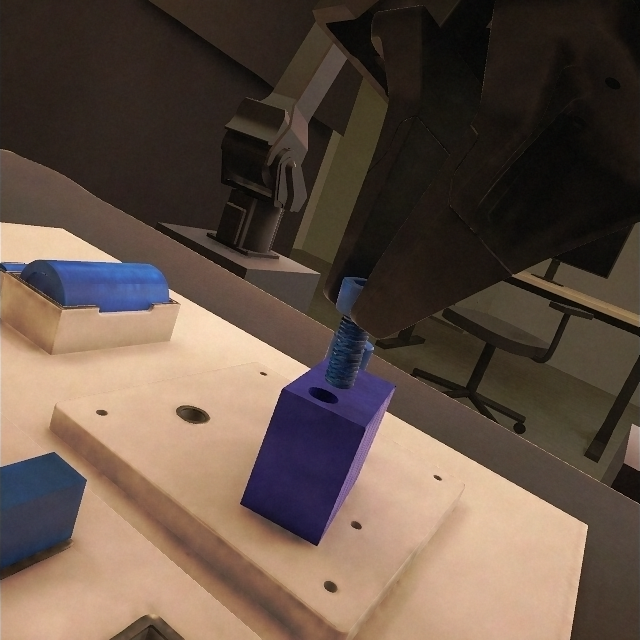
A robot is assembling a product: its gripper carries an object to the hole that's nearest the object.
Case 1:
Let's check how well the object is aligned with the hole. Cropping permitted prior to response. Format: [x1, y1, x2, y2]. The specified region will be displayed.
[290, 300, 420, 430]
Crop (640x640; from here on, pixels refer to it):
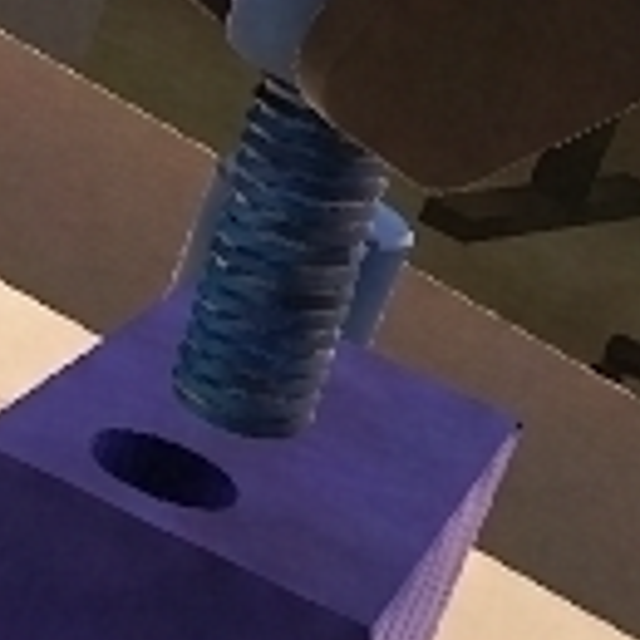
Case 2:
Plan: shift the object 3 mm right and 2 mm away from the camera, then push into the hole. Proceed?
No. That move goes the wrong way. Tilt the object's tail end 5 deg right and 4 deg away from the camera, pivoting on its bottom. Move the object 3 mm left and 2 mm away from the camera. Then guide it straight in.
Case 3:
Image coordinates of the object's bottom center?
x=240, y=403
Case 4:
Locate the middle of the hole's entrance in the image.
x=163, y=468
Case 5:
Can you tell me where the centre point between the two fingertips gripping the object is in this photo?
x=311, y=96
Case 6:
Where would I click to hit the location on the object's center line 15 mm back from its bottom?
x=313, y=154
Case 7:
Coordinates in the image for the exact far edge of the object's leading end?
x=250, y=375
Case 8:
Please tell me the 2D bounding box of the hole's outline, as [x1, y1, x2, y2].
[86, 429, 239, 510]
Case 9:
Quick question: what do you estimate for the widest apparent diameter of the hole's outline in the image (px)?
163 px
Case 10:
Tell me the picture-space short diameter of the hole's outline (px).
59 px
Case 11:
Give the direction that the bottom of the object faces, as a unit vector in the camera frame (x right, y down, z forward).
[-0.25, 0.92, 0.31]
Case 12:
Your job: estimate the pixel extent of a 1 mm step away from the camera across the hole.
6.5
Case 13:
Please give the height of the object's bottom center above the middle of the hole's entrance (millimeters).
6 mm
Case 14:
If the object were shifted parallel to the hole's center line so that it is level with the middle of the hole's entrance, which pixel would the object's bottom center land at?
x=202, y=500
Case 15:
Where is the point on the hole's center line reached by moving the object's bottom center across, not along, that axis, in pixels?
x=200, y=373
